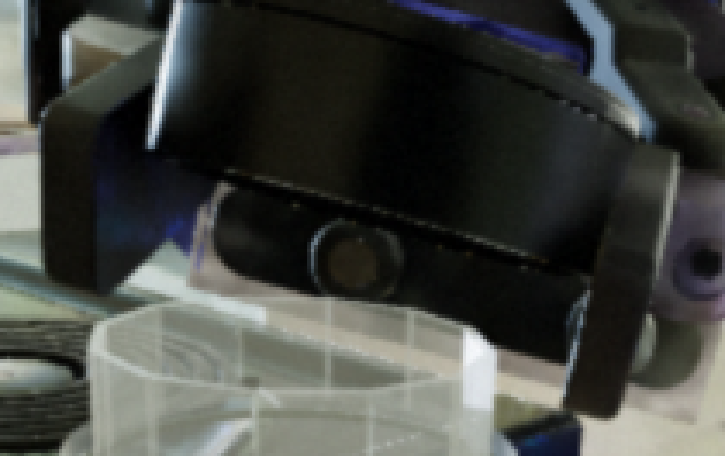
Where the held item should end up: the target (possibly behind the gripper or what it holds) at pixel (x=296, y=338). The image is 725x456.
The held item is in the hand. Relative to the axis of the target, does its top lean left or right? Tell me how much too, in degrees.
Right, 13°
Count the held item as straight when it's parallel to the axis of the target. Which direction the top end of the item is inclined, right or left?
It is inclined to the right.
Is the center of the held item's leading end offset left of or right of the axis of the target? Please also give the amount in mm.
Right, 9.7 mm
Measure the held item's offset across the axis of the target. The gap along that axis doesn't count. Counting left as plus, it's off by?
-9.7 mm
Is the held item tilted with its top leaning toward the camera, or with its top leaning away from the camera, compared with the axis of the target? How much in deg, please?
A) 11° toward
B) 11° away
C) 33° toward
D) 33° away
B
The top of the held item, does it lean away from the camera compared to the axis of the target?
Yes
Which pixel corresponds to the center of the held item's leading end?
(379, 222)
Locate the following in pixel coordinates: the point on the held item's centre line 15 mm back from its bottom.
(409, 97)
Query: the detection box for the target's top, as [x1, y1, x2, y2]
[88, 296, 496, 393]
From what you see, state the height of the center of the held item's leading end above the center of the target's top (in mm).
14.7 mm
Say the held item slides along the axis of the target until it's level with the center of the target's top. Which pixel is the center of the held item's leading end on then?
(376, 341)
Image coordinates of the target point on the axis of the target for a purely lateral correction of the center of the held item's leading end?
(296, 217)
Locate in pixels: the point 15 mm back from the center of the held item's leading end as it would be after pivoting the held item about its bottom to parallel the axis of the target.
(382, 91)
